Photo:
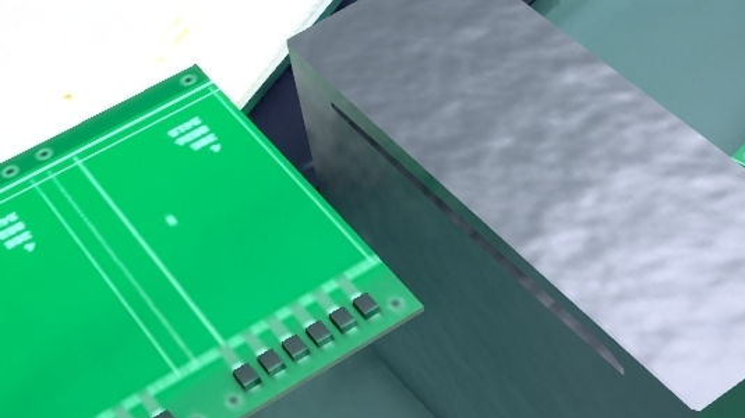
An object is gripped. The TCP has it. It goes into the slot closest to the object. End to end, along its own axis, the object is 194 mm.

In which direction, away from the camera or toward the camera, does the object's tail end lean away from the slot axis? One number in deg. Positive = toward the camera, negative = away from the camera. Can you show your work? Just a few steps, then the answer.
If it were straight, the object would be seen about 73° from end-on
It's seen about 74° from end-on
Its tail end leans 74 - 73 = 1° away from the camera, so its leading end points toward the camera
Answer: -1
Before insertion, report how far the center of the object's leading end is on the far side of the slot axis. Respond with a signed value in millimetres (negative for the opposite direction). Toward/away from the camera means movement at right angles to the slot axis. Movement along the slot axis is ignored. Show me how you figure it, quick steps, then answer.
Leading end at (300, 176), slot at (464, 227)
Gap along the axis ≈ 11.0 mm
Pushed straight in, it lands at (349, 148)
Its miss has a component of 57.4 px away from the camera
Scale that way ≈ 1.91 px/mm
Offset = 57.4 / 1.91 = 30.1 mm
Answer: 30.1
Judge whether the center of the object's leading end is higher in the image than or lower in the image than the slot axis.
higher
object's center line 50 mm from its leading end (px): (57, 310)
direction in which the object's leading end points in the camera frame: [0.81, -0.48, 0.32]
